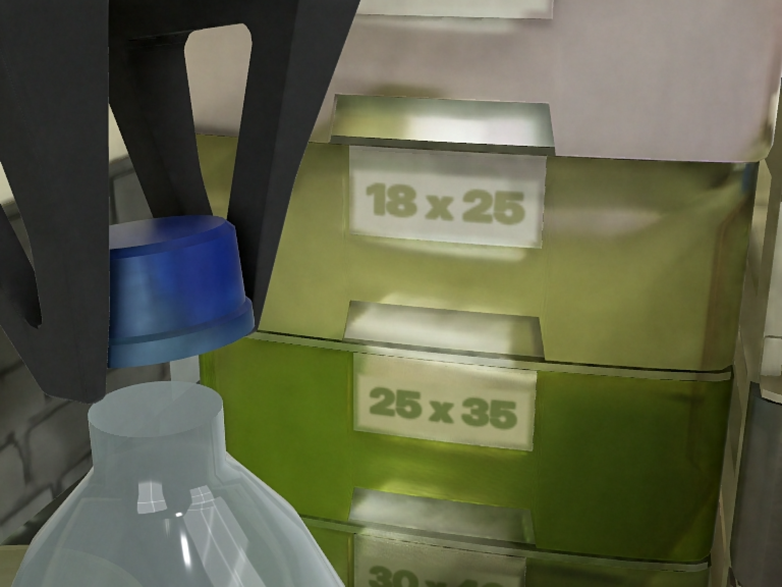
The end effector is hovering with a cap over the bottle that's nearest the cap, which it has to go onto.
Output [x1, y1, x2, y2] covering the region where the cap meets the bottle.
[0, 190, 390, 580]
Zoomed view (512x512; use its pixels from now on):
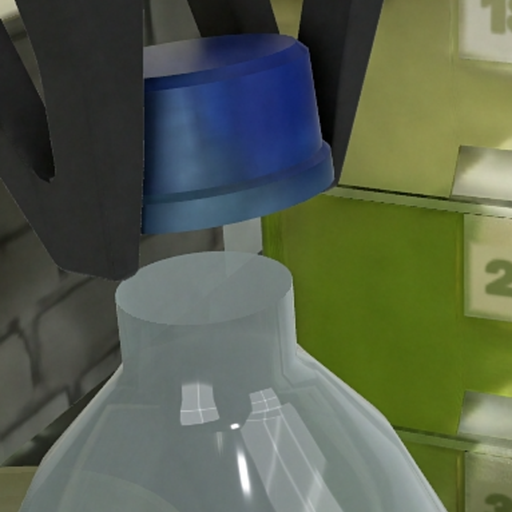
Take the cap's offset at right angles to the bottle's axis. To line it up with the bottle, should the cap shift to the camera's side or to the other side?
the other side
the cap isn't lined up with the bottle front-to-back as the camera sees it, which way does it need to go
back, away from the camera
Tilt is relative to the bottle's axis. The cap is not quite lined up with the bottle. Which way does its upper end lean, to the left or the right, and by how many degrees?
To the left, 5°
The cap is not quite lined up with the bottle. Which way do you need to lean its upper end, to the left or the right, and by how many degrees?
To the right, 5°
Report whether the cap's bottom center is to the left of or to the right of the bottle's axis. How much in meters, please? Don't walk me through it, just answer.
Right, 0.002 m
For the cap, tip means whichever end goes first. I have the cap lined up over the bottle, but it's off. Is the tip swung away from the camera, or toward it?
Toward the camera.
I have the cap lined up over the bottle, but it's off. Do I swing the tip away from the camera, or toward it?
Away from the camera.
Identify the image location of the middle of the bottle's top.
(204, 285)
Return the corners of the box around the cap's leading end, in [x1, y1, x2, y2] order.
[81, 159, 334, 234]
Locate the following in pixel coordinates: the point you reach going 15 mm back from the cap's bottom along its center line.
(191, 90)
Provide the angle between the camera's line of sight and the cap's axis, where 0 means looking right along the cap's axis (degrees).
76 degrees
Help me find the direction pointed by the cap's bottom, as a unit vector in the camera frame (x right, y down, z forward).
[0.11, 0.97, 0.23]
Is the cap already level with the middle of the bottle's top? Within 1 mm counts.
No
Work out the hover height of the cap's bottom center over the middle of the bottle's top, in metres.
0.017 m
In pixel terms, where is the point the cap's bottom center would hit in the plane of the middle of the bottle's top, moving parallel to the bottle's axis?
(218, 305)
